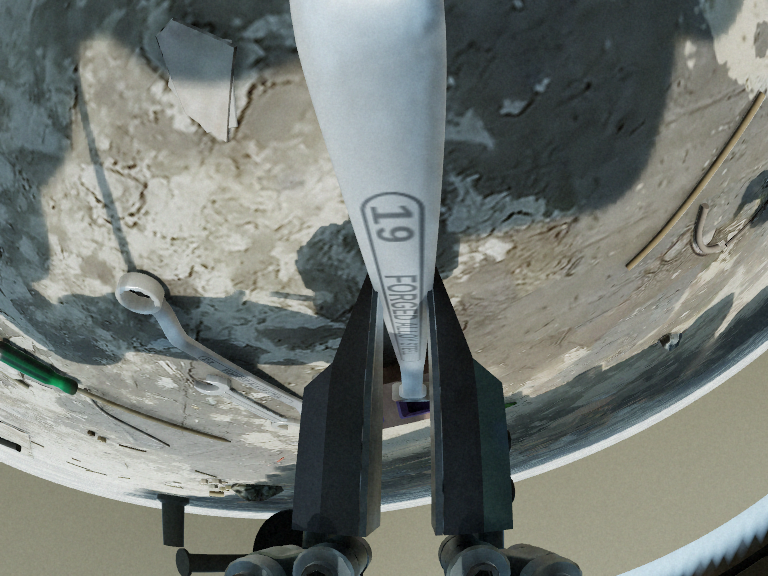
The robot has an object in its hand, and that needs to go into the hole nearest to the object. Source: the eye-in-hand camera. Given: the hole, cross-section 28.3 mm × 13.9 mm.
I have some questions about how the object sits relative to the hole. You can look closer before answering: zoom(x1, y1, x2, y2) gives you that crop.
zoom(360, 350, 470, 460)
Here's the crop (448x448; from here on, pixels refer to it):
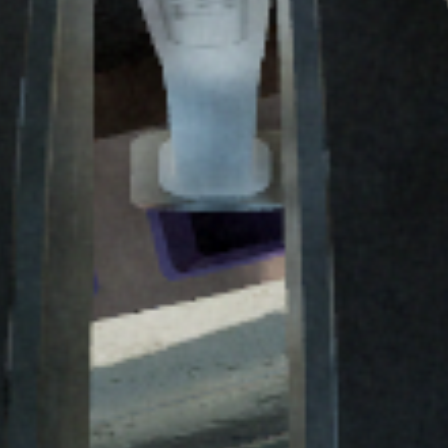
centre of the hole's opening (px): (241,220)
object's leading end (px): (216,177)
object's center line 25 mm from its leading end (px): (214,163)
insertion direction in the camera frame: [0.22, 0.26, 0.94]
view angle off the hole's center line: 8°
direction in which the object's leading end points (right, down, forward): [0.09, 0.38, 0.92]
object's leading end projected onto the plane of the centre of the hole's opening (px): (233,172)
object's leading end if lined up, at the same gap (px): (224,230)

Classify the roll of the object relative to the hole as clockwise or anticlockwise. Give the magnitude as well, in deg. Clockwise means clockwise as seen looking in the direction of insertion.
13° clockwise

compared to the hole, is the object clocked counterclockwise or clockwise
clockwise

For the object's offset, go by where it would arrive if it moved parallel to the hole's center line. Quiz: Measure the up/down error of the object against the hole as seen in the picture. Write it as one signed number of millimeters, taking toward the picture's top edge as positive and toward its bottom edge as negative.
+8.7 mm

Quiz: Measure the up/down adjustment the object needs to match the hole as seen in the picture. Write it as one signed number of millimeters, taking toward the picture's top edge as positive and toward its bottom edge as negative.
-8.7 mm

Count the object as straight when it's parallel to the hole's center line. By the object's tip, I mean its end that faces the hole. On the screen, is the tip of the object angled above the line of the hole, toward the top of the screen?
No

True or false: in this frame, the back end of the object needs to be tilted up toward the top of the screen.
False

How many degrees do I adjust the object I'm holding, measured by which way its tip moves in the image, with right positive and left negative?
8°
